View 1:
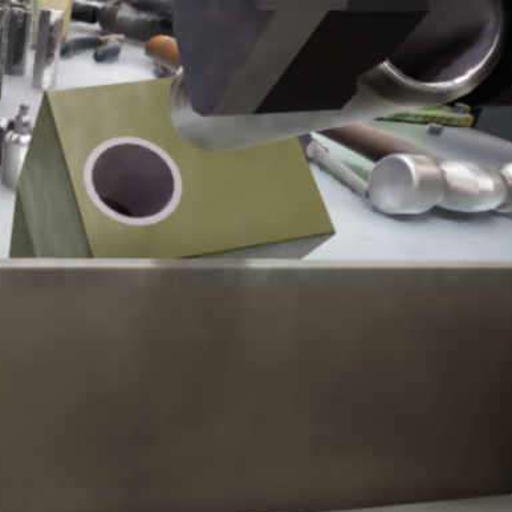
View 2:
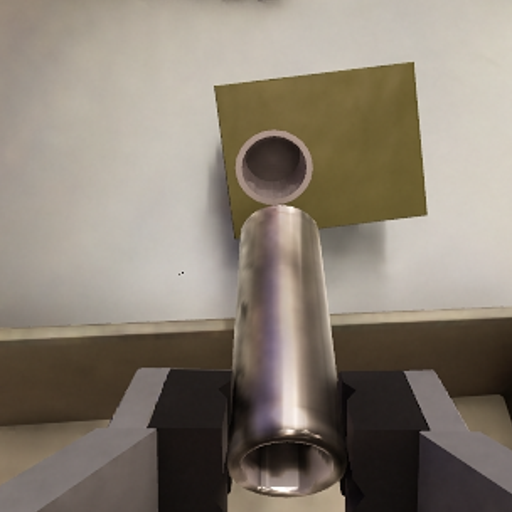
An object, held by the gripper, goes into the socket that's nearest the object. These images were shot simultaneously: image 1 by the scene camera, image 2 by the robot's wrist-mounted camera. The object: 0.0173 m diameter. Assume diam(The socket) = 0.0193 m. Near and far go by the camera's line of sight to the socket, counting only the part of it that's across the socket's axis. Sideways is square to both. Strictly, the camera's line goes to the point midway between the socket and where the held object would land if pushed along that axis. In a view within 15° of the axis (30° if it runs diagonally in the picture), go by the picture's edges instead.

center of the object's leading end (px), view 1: (215, 102)
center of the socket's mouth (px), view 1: (133, 179)
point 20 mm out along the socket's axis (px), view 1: (162, 131)
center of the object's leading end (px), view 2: (279, 233)
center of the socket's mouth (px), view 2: (274, 167)
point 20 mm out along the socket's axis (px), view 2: (275, 180)
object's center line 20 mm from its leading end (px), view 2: (281, 304)
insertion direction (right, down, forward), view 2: [-0.03, -0.12, 0.99]
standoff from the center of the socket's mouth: 41 mm
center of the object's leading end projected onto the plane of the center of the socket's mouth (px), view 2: (275, 193)
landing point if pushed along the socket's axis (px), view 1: (140, 211)
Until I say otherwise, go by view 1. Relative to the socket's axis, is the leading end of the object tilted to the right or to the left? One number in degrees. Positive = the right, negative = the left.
-15
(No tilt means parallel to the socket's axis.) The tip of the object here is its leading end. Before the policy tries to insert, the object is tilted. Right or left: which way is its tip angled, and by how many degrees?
Left, 15 degrees
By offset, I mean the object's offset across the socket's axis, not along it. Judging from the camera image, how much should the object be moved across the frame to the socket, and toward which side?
5 mm toward the left
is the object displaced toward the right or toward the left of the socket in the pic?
toward the right
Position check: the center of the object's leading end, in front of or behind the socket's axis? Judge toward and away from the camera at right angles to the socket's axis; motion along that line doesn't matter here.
in front
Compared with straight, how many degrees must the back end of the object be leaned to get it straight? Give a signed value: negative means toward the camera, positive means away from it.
+20°
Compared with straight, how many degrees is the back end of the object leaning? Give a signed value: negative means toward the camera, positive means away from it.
-20°
